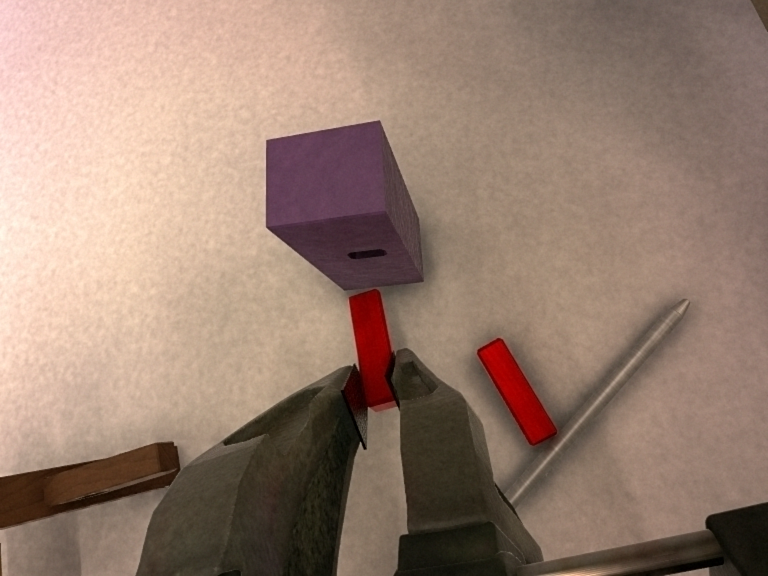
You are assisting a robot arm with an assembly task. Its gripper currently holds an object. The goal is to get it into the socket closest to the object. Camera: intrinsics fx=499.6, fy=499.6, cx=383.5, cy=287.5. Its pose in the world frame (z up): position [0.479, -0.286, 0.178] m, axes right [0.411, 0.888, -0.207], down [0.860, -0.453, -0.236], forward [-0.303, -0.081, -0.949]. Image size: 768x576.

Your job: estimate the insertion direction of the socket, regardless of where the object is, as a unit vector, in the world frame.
[-0.93, 0.37, 0.00]
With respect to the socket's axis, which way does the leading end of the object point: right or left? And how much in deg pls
Left, 8°
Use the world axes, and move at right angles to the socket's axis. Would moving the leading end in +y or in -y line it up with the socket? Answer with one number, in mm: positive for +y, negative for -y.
3.3
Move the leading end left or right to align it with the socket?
Right
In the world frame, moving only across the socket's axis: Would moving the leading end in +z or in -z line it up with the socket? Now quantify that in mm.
+z, 6.4 mm
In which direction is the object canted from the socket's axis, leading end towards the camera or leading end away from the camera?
Away
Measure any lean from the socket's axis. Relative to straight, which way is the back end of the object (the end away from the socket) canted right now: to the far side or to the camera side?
Camera side
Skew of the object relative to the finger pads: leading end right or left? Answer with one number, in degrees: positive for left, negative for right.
1
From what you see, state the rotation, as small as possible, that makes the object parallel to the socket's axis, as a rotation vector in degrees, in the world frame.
[4, 11, -11]
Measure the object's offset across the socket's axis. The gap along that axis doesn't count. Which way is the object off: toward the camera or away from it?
Away from the camera, 7.0 mm.
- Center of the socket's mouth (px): (367, 254)
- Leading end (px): (363, 293)
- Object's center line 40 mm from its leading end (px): (385, 400)
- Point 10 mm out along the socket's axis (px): (368, 281)
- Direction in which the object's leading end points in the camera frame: [-0.19, -0.86, 0.46]
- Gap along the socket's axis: 12.4 mm
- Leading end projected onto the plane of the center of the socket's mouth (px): (362, 260)
